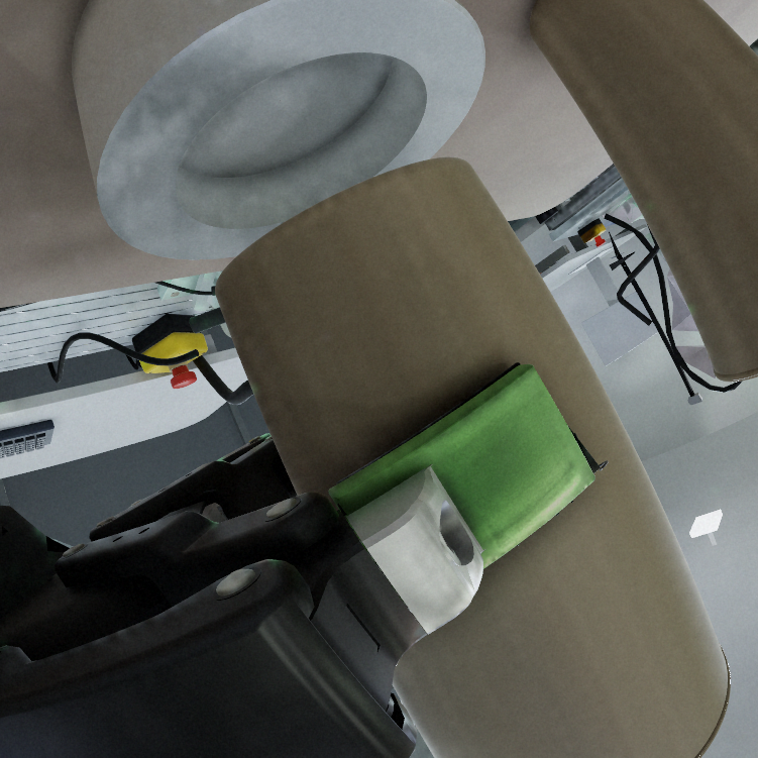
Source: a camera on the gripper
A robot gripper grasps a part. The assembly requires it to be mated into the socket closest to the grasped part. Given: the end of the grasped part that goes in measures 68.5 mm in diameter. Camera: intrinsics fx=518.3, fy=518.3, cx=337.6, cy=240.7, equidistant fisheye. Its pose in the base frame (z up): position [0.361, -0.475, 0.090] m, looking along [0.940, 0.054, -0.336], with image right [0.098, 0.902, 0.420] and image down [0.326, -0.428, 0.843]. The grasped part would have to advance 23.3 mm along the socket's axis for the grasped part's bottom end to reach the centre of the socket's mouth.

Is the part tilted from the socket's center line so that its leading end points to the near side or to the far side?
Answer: Near side

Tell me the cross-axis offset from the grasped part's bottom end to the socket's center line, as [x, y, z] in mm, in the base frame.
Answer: [2.8, 1.0, 0.0]

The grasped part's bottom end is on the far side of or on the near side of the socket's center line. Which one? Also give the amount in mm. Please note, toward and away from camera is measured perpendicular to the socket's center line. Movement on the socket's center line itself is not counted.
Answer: Near side, 3 mm

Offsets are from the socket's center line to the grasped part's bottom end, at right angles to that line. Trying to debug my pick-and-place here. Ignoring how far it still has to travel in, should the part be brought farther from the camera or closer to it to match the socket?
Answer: Farther

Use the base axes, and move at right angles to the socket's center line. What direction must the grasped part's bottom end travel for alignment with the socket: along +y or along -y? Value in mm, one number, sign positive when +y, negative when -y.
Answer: +1

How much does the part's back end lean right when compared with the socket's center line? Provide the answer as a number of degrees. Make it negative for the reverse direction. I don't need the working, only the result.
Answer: +0.2

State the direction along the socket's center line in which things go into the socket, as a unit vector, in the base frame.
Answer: [0.00, 0.00, -1.00]

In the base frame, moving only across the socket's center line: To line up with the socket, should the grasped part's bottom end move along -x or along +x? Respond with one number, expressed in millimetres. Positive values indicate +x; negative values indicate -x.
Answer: +3

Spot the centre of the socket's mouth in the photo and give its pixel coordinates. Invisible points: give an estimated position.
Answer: [307, 153]

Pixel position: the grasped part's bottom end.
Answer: [341, 227]

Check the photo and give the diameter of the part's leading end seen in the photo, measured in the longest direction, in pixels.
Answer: 280 px

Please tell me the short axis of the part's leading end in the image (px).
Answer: 57 px

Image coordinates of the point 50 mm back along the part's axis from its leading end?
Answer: [438, 418]

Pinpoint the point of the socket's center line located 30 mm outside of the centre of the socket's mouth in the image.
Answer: [358, 253]

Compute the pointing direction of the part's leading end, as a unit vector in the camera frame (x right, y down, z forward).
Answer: [-0.45, -0.88, 0.17]

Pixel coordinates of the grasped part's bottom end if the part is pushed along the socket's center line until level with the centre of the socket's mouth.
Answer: [302, 150]

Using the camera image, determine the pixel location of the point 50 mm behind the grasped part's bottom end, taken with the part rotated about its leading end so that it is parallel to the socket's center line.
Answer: [439, 423]
